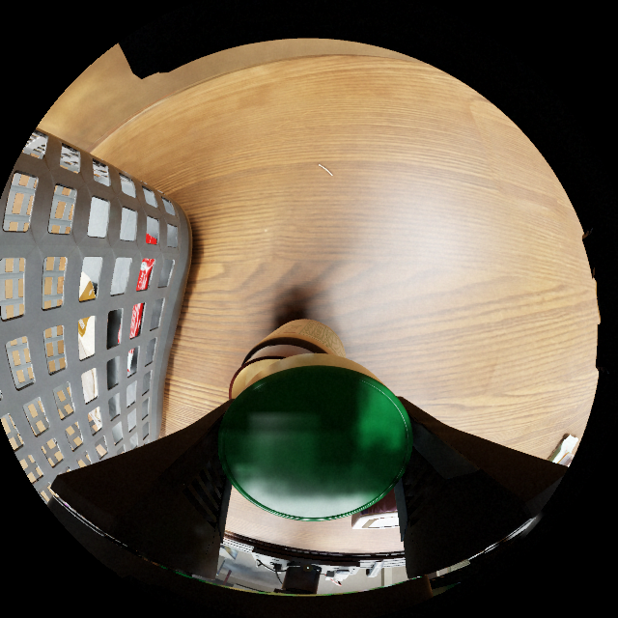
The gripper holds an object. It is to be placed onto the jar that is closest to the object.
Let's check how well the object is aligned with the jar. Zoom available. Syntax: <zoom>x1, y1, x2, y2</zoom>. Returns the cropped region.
<zoom>130, 210, 460, 540</zoom>
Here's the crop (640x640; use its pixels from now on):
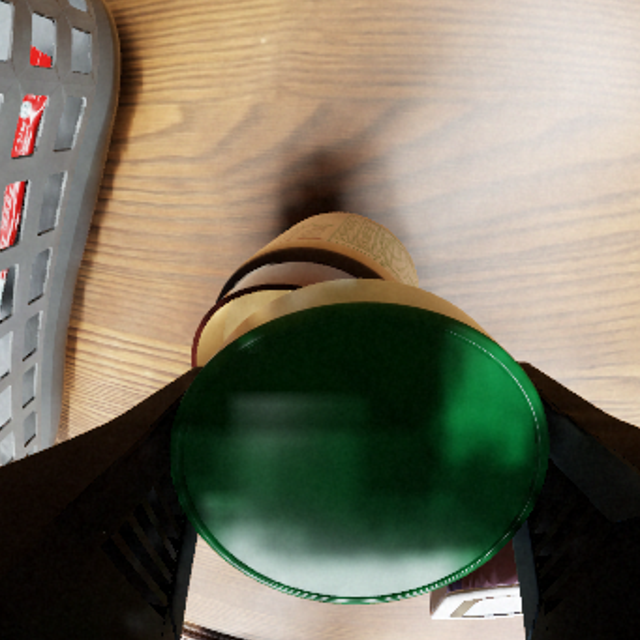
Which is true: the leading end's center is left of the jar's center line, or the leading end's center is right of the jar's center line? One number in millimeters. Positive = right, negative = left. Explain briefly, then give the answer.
Leading end at (358, 433), jar at (291, 386)
Gap along the axis ≈ 22.7 mm
Pushed straight on, it lands at (370, 378)
Its miss has a component of 71.8 px right
Scale that way ≈ 3.89 px/mm
Offset = 71.8 / 3.89 = 18.5 mm
Final answer: 18.5
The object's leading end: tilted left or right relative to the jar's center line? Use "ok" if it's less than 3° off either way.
left
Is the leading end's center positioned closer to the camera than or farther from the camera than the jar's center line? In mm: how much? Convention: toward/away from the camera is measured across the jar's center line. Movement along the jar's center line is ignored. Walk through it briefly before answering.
Leading end at (358, 433), jar at (291, 386)
Gap along the axis ≈ 22.7 mm
Pushed straight on, it lands at (370, 378)
Its miss has a component of 33.4 px closer to the camera
Scale that way ≈ 3.1 px/mm
Offset = 33.4 / 3.1 = 10.8 mm
Final answer: closer, 10.8 mm
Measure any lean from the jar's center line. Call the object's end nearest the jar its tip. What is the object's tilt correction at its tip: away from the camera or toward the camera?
The tip needs 13° toward the camera.
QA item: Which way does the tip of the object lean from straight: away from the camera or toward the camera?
The tip leans 13° away from the camera.
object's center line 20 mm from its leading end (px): (361, 488)
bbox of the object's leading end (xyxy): [200, 279, 513, 545]
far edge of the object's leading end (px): (314, 541)
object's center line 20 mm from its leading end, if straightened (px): (342, 502)
